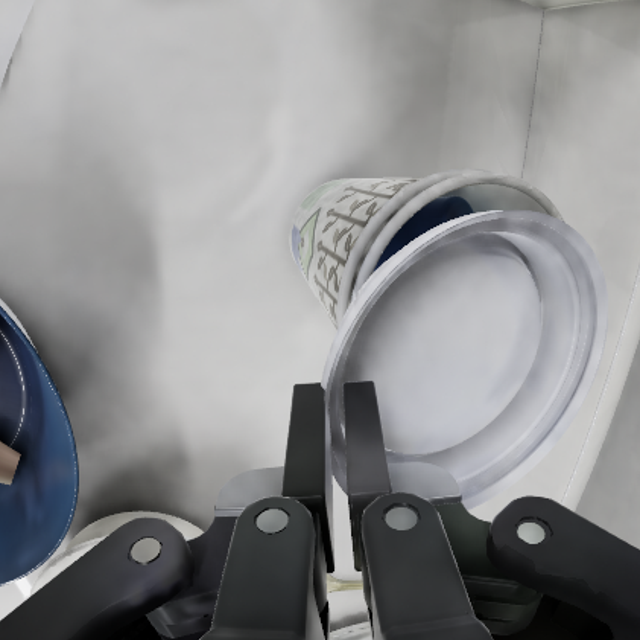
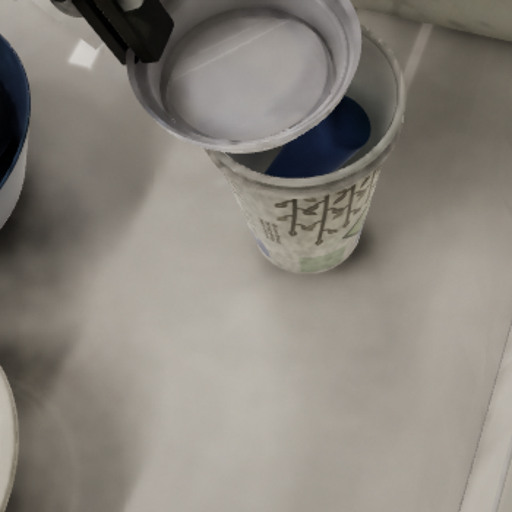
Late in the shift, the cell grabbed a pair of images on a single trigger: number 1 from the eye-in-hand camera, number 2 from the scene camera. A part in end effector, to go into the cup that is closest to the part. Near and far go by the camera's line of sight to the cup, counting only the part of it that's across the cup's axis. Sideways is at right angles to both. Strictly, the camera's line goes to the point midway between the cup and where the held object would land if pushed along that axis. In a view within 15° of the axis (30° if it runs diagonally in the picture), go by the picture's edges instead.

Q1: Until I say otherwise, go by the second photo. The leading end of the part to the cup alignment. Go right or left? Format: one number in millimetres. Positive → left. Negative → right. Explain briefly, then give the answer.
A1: Leading end at (246, 77), cup at (297, 92)
Gap along the axis ≈ 11.5 mm
Pushed straight in, it lands at (249, 94)
Its miss has a component of 47.3 px left
Scale that way ≈ 2.37 px/mm
Offset = 47.3 / 2.37 = 20.0 mm
Answer: -20.0
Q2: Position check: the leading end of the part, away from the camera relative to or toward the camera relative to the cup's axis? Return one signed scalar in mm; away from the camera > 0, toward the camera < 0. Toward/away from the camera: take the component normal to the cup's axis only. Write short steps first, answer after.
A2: The second photo: leading end at (246, 77), cup at (297, 92)
The first photo: leading end at (448, 353), cup at (481, 313)
Let g be the gap along the axis, d the offset away from the second photo's camera, and s the offset to the right in the second photo
s ≈ -19.9 mm
In the second photo it looks 8.1 mm out along the axis: 0.6 g + 0.8 d + 0.04 s = 8.1
In the first photo it looks -1.9 mm out along the axis: 0.69 g - 0.59 d + 0.42 s = -1.9
Solving: g = 11.5 mm, d = 2.5 mm
Answer: +2.5
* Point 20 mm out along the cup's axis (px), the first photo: (521, 338)
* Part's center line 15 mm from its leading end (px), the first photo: (479, 378)
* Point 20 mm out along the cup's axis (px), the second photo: (294, 61)
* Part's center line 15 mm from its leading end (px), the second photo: (243, 53)
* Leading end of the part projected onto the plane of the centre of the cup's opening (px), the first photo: (428, 337)
